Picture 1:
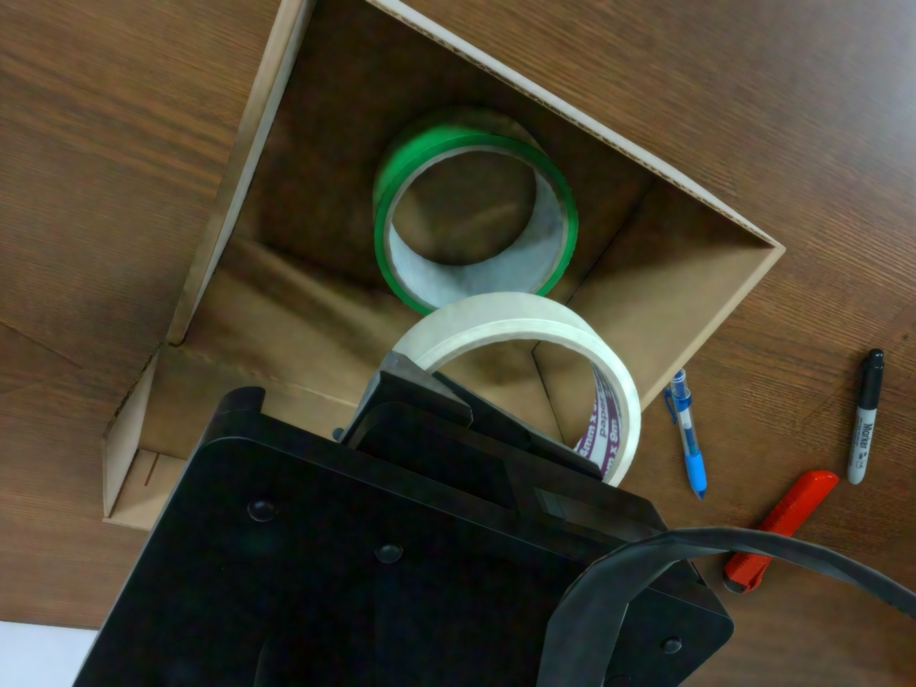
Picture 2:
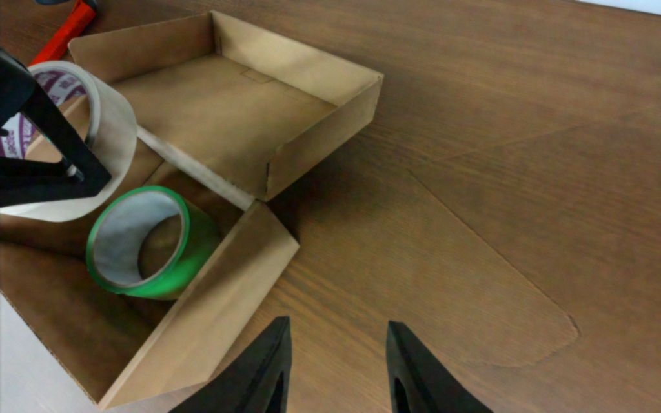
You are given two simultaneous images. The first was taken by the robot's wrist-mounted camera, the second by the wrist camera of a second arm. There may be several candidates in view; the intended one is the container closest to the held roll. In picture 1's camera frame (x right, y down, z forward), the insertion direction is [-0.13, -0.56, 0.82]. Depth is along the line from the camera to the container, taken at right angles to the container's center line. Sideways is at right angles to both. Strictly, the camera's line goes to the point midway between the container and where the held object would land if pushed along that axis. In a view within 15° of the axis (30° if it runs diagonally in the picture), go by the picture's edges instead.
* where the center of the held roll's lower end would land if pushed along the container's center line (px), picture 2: (107, 170)
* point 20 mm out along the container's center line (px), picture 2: (62, 202)
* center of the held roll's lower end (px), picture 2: (74, 150)
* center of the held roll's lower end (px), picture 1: (494, 407)
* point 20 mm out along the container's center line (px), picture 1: (492, 325)
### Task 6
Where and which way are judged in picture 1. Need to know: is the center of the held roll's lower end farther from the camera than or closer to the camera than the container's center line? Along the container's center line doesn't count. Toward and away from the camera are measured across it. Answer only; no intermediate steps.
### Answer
farther
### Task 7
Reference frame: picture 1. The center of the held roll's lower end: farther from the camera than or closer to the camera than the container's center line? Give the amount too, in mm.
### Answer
farther, 32 mm
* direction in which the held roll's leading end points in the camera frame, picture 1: [-0.15, -0.42, 0.90]
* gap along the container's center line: 25 mm
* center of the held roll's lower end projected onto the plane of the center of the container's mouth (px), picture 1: (483, 366)
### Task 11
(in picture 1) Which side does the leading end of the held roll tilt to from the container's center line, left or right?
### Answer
left
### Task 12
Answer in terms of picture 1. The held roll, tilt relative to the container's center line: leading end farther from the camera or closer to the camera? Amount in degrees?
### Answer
farther, 8.9°
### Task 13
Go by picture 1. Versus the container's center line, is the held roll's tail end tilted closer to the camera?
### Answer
yes
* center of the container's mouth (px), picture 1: (483, 296)
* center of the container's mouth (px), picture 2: (91, 214)
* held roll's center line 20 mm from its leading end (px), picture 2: (39, 136)
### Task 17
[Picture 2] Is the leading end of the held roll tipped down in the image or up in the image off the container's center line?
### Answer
up
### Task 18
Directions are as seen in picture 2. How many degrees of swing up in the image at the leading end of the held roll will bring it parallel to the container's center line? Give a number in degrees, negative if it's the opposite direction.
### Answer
-9.6
